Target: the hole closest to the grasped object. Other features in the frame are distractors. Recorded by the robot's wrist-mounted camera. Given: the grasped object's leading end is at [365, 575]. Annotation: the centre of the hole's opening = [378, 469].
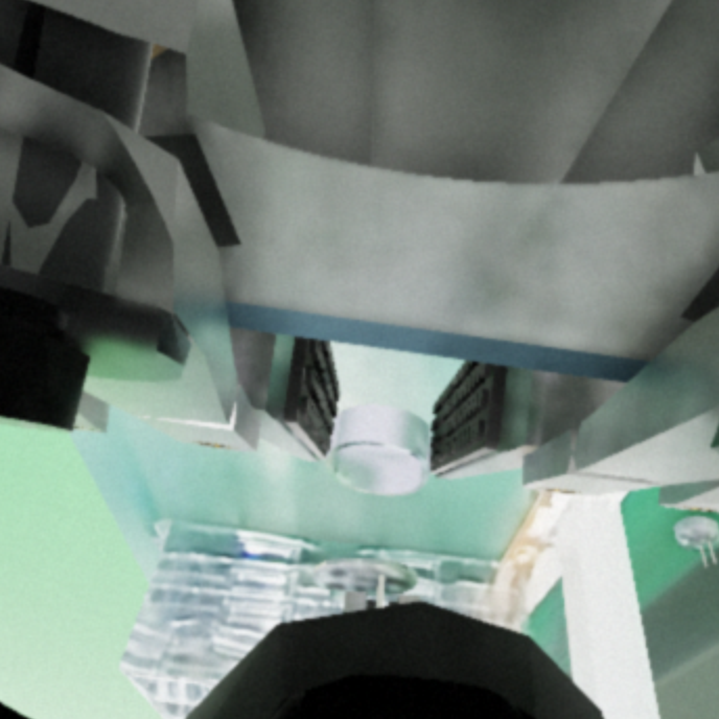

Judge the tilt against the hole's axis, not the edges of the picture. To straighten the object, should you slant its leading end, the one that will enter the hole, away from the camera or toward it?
away
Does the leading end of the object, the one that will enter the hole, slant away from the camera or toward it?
toward
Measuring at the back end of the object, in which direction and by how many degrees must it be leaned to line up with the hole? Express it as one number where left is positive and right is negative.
+4°
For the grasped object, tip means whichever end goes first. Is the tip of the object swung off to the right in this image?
No.
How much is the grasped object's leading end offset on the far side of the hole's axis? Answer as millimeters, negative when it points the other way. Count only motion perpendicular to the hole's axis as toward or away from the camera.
2.0
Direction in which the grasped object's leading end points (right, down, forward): [0.03, -0.83, 0.55]
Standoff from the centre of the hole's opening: 28.8 mm
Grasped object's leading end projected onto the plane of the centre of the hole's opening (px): [378, 474]
